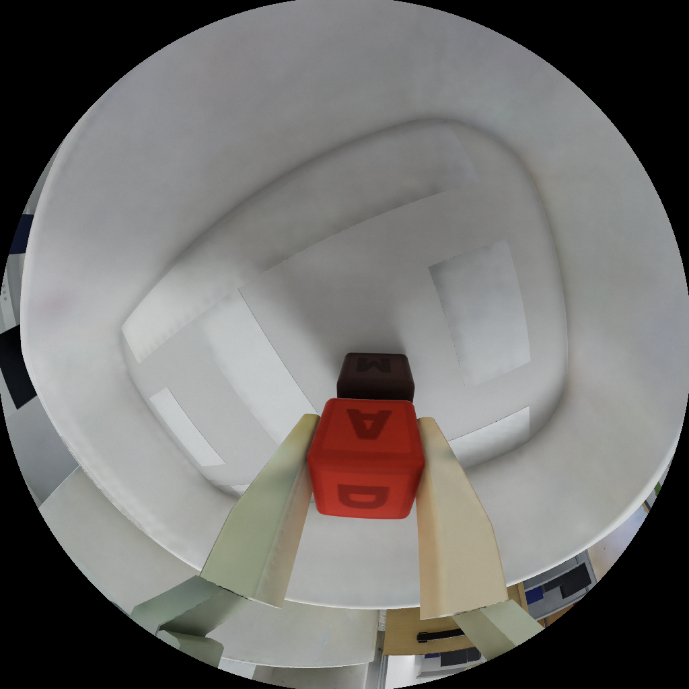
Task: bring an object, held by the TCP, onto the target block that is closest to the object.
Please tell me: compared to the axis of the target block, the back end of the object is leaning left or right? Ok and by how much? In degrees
0°
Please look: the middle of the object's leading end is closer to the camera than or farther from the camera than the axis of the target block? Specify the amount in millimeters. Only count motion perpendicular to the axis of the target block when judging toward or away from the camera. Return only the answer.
1 mm farther
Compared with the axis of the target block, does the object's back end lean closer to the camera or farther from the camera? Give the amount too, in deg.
1° closer
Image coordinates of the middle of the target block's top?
[374, 416]
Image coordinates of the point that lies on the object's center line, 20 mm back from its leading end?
[366, 465]
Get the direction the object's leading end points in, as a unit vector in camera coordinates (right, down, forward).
[0.12, -0.34, 0.93]
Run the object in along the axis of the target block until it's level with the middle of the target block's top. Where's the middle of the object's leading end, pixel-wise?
[369, 416]
